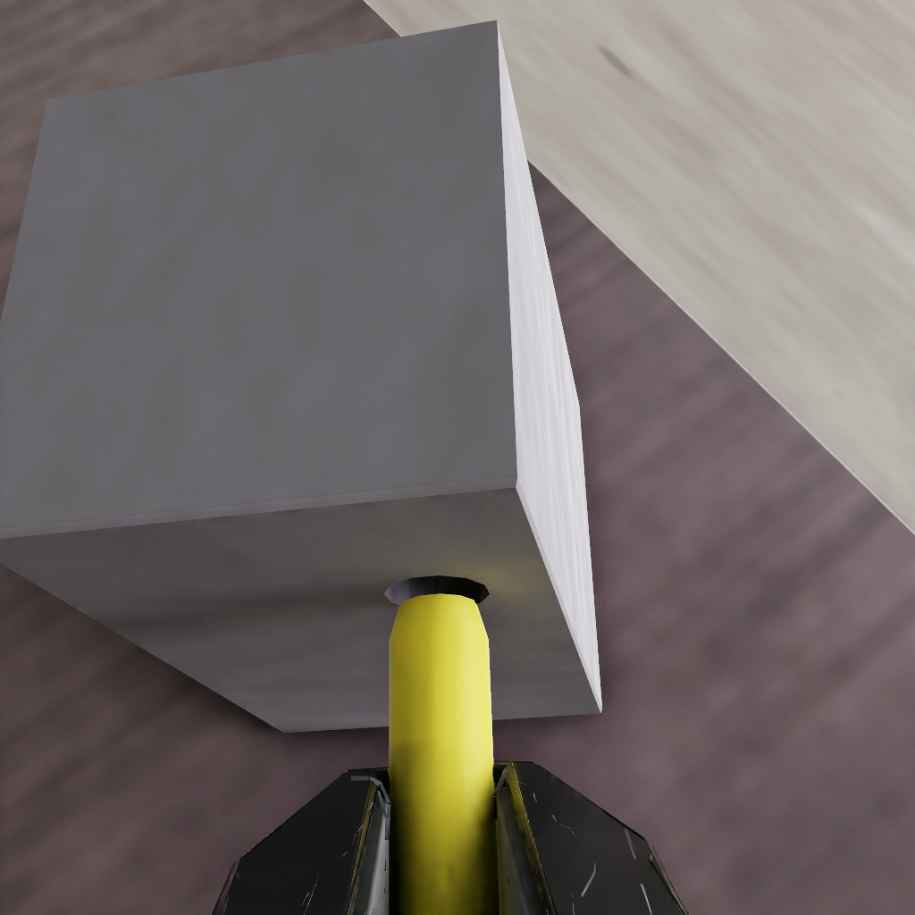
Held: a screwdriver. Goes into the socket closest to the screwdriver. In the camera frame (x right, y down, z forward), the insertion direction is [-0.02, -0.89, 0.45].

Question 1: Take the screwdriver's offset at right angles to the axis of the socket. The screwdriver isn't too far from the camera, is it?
No, it isn't.
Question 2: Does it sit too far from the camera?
No.
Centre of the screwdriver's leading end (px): (438, 606)
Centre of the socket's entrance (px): (437, 593)
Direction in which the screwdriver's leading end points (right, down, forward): [-0.03, -0.90, 0.43]
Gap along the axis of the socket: 0.17 cm
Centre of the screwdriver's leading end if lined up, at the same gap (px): (437, 612)
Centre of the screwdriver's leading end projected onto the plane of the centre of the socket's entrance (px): (438, 587)
